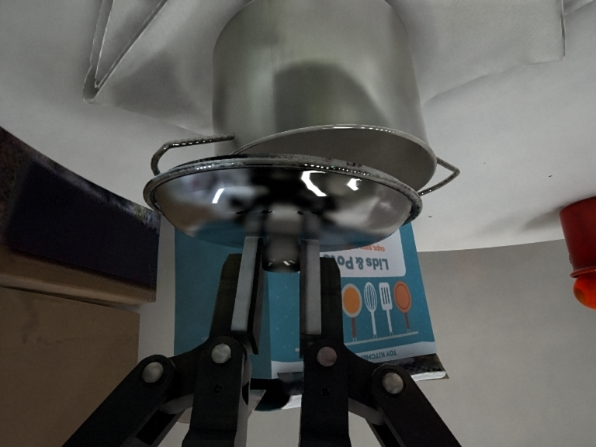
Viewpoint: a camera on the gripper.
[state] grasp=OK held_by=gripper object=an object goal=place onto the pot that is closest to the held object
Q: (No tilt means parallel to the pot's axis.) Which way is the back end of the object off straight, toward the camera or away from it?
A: Away from the camera, by 4°.
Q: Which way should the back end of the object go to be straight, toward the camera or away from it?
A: Toward the camera, by 4°.
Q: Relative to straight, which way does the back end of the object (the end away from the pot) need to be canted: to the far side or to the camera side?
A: Camera side
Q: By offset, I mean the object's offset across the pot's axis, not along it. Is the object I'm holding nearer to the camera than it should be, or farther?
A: It's nearer than it should be.
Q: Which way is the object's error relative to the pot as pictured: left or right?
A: Left
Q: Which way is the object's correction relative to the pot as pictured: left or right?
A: Right
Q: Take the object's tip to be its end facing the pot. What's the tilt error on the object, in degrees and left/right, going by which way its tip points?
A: 6° right
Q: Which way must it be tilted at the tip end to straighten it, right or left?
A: left
